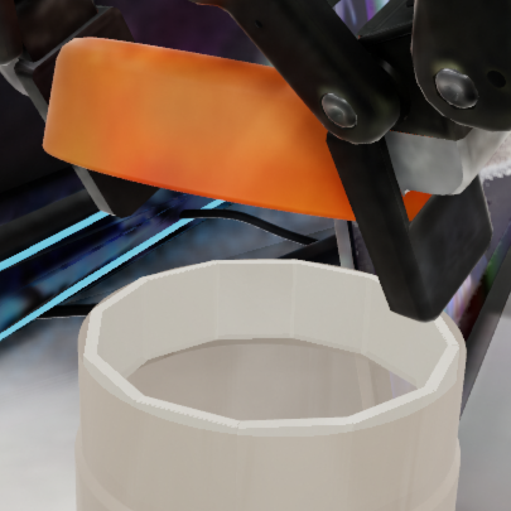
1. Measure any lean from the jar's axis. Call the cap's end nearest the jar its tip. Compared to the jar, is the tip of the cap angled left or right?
Left.
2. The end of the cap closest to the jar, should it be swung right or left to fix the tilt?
It should be swung right.
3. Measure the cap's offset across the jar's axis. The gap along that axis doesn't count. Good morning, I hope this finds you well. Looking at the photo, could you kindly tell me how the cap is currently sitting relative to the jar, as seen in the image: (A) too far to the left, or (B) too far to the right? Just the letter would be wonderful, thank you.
A
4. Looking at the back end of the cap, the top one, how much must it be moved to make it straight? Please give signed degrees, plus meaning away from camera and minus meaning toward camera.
-12°
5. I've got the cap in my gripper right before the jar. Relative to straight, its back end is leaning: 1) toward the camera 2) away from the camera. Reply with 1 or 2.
2
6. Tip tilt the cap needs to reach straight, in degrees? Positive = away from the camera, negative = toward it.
+12°
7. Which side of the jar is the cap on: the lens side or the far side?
the far side
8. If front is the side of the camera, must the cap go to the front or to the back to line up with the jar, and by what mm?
To the front, 8.0 mm.
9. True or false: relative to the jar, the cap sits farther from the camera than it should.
True
